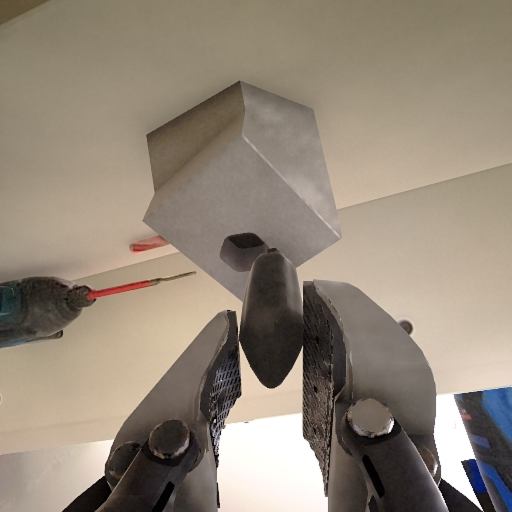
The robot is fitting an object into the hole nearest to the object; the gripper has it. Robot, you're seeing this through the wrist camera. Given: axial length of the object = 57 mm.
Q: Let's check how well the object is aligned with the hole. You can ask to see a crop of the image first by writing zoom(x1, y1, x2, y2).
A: zoom(130, 180, 380, 430)
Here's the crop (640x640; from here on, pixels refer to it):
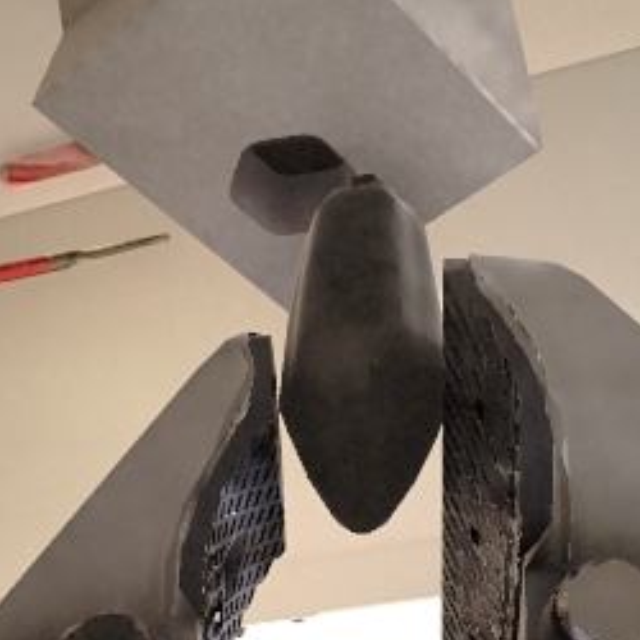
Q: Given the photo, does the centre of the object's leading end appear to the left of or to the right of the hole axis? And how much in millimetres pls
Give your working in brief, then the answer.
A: Leading end at [365, 189], hole at [293, 186]
Gap along the axis ≈ 4.3 mm
Pushed straight in, it lands at [365, 171]
Its miss has a component of 71.4 px right
Scale that way ≈ 6.85 px/mm
Offset = 71.4 / 6.85 = 10.4 mm
Answer: right, 10.4 mm
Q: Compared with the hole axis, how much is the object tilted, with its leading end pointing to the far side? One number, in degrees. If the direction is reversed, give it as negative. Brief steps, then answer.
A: If it were straight, the object would be seen about 37° from end-on
It's seen about 37° from end-on
Its back end leans 37 - 37 = 0°
Answer: 0
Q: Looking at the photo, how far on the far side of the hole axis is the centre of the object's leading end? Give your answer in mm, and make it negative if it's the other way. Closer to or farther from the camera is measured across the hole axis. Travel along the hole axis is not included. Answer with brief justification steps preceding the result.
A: Leading end at [365, 189], hole at [293, 186]
Gap along the axis ≈ 4.3 mm
Pushed straight in, it lands at [365, 171]
Its miss has a component of 20.1 px to the near side
Scale that way ≈ 5.47 px/mm
Offset = 20.1 / 5.47 = 3.7 mm
Answer: -3.7
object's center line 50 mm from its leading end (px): [362, 470]
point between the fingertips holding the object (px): [360, 346]
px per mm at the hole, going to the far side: 5.4
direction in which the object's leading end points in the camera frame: [0.04, -0.60, 0.80]
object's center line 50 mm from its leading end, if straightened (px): [360, 474]
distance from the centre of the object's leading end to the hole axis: 11.1 mm
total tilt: 1°
